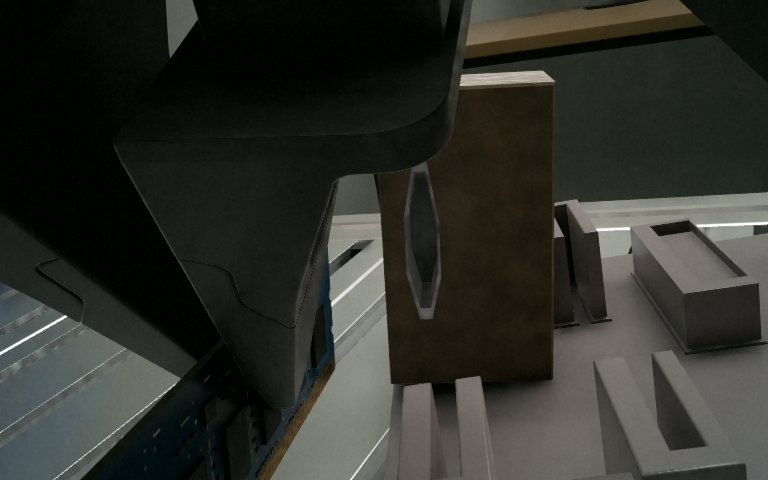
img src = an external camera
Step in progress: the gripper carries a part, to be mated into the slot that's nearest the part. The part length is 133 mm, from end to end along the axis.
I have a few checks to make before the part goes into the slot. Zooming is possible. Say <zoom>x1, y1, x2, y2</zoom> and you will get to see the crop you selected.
<zoom>70, 30, 520, 480</zoom>
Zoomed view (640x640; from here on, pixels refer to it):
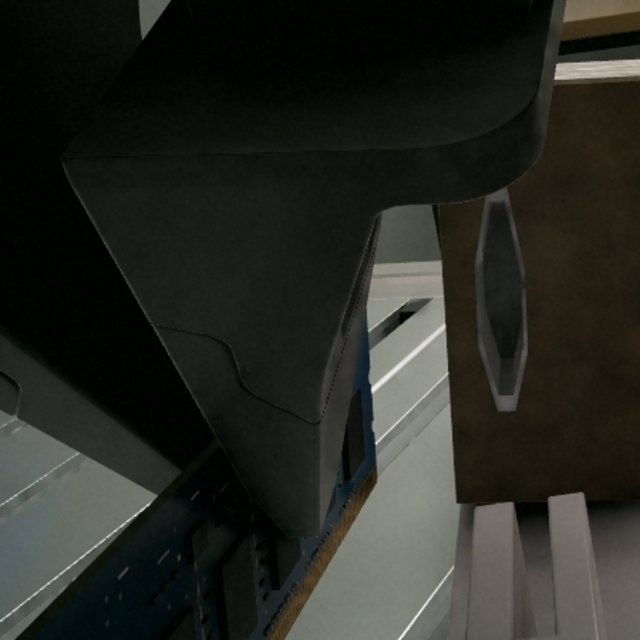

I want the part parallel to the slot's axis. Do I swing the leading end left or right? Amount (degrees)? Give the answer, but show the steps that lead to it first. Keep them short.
Leading end at (367, 390)
50 mm back along its center line: (254, 542)
If it were straight, that would be at (311, 561)
The difference has a component of 59.1 px left
At about 8.98 px/mm, that's 59.1 / 8.98 = 6.6 mm
Its back end leans asin(6.6 / 50) = 8° that way, so its leading end points right
So: 8° left

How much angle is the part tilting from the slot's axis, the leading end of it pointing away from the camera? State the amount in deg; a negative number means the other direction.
+1

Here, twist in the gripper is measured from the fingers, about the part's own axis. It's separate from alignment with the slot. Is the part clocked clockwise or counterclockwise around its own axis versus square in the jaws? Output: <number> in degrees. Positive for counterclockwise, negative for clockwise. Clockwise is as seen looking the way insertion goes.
-1

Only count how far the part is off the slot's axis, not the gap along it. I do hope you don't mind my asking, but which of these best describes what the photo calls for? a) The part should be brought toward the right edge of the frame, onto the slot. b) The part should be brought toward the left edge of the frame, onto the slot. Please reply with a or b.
a

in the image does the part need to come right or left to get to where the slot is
right

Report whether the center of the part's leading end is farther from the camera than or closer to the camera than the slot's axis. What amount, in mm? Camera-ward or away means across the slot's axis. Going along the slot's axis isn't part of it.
12.5 mm farther

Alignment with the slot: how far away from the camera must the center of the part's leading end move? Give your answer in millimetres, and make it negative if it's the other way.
-12.5
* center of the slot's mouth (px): (501, 301)
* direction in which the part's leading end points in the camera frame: [0.19, -0.26, 0.95]
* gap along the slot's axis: 18.0 mm
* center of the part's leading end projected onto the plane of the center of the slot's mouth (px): (381, 349)
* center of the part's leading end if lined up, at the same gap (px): (499, 338)
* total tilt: 8°
